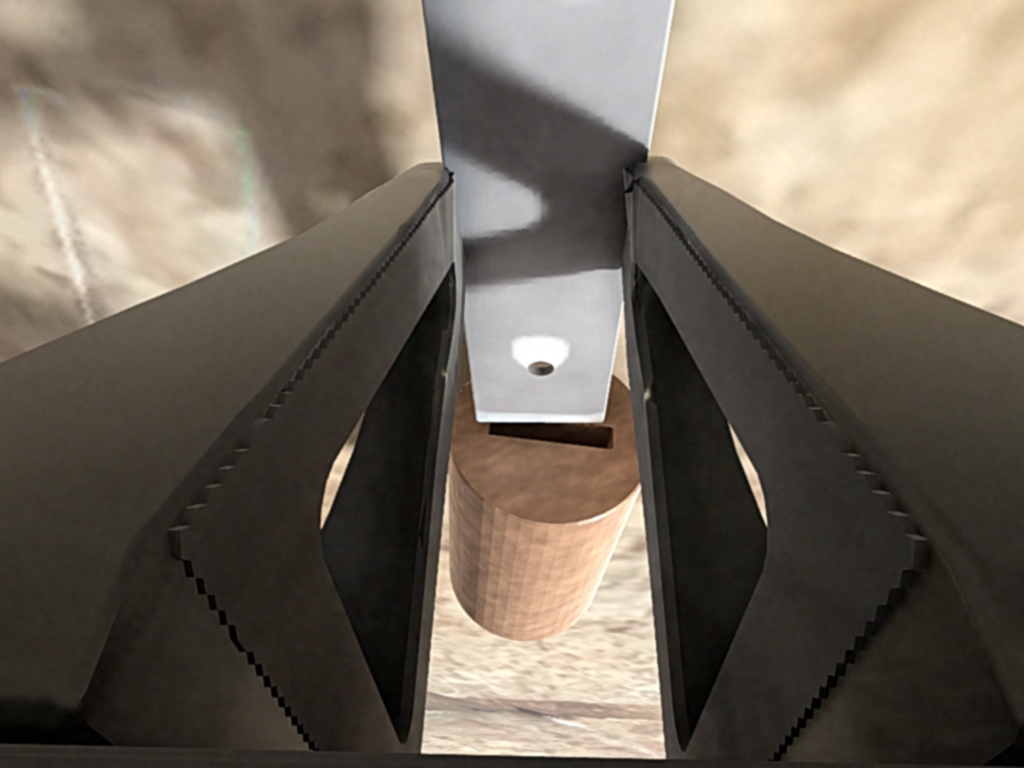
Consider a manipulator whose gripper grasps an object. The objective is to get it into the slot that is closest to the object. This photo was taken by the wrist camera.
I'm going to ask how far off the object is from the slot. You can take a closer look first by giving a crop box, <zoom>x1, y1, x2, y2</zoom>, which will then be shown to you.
<zoom>270, 0, 880, 610</zoom>
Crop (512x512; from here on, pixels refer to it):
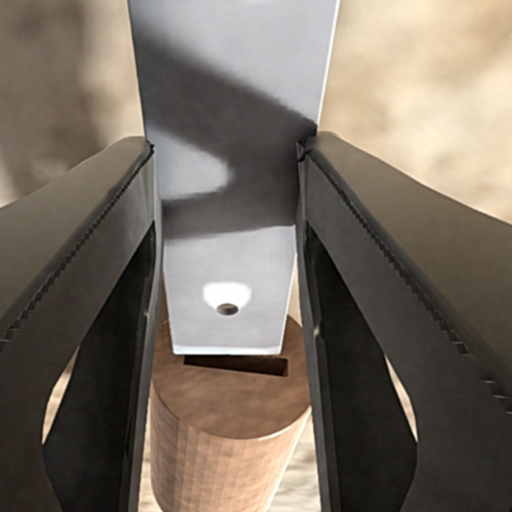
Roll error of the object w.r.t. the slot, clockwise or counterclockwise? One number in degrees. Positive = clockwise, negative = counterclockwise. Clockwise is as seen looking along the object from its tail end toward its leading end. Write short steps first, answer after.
Across its leading end, its midline runs from (173, 346) to (279, 346)
Matched to the slot, that would run from (173, 342) to (279, 350)
So it's rolled about 5° counterclockwise
=> -5
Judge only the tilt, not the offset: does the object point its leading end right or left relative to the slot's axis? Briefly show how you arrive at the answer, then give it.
Leading end at (226, 346)
50 mm back along its center line: (229, 174)
If it were straight, that would be at (258, 159)
The difference has a component of 24.8 px left
At about 6.86 px/mm, that's 24.8 / 6.86 = 3.6 mm
Its tail end leans asin(3.6 / 50) = 4° that way, so its leading end points right
=> Right
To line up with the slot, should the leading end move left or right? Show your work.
Leading end at (226, 346), slot at (235, 361)
Gap along the axis ≈ 5.5 mm
Pushed straight in, it lands at (224, 360)
Its miss has a component of 11.7 px left
Scale that way ≈ 4.56 px/mm
Offset = 11.7 / 4.56 = 2.6 mm
=> Right
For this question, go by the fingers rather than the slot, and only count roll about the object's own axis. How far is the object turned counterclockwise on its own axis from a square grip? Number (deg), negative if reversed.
0
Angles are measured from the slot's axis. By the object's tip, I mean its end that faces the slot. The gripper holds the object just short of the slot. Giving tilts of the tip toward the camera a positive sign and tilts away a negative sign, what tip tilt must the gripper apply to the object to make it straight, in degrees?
+5°
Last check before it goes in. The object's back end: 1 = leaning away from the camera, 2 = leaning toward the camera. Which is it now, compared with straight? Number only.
2
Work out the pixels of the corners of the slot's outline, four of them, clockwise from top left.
(184, 346), (288, 358), (287, 377), (182, 364)
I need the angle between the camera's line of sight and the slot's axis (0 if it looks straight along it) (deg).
33°
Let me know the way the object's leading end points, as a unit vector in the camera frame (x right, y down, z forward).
[0.02, 0.53, 0.85]
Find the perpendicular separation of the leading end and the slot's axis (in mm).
2.6 mm
